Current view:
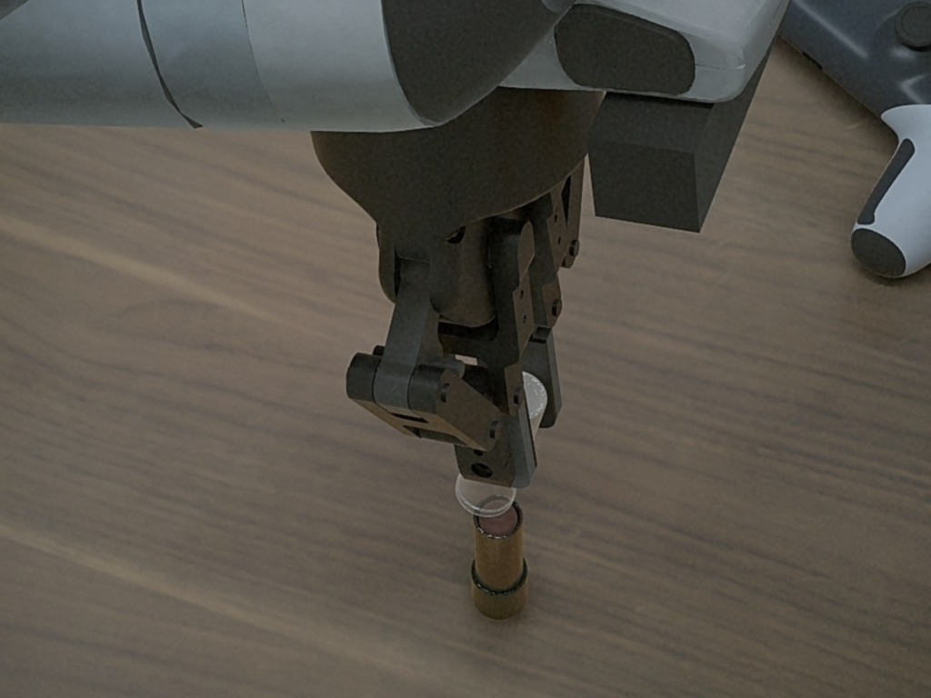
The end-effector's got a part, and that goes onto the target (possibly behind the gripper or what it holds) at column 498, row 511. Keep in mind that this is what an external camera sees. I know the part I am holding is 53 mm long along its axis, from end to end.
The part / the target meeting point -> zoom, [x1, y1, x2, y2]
[430, 430, 540, 540]
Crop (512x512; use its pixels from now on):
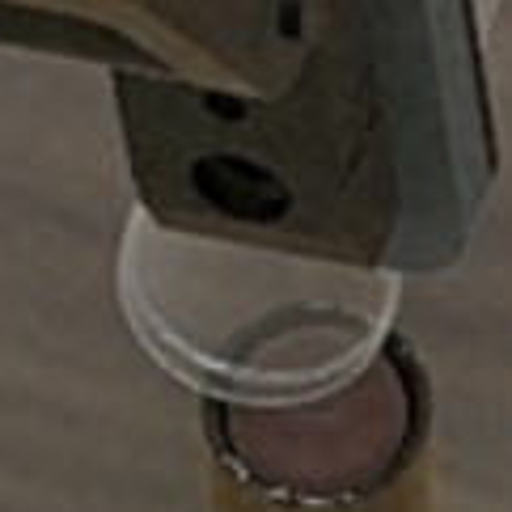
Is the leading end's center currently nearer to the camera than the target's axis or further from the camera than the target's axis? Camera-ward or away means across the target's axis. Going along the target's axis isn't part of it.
Further
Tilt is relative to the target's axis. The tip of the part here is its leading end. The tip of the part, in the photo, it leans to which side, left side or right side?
left
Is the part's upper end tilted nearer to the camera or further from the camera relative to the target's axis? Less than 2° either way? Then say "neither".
Further
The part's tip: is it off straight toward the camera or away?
Toward, by 6.2°.
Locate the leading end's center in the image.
(254, 287)
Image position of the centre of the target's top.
(316, 381)
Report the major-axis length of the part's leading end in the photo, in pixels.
279 px
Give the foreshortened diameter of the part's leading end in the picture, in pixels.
230 px
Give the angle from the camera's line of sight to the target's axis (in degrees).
25.7°
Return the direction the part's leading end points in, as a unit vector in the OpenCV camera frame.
[-0.18, 0.58, 0.80]
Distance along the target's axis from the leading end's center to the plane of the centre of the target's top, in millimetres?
2.4 mm
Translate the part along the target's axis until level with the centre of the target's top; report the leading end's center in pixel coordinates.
(254, 303)
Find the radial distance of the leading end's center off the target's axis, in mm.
6.9 mm
